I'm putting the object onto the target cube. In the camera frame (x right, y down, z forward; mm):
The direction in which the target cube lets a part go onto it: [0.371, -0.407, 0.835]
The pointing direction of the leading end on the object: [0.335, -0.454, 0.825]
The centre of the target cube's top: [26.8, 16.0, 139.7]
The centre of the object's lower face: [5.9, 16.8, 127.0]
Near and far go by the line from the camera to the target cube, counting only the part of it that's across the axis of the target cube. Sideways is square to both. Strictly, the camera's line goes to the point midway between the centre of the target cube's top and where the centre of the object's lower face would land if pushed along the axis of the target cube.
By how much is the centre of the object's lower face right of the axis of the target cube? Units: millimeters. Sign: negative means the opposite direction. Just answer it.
-16
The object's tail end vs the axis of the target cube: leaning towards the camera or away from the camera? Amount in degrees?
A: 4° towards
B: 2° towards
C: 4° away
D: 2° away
D
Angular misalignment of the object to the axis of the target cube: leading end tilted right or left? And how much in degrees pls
Left, 3°
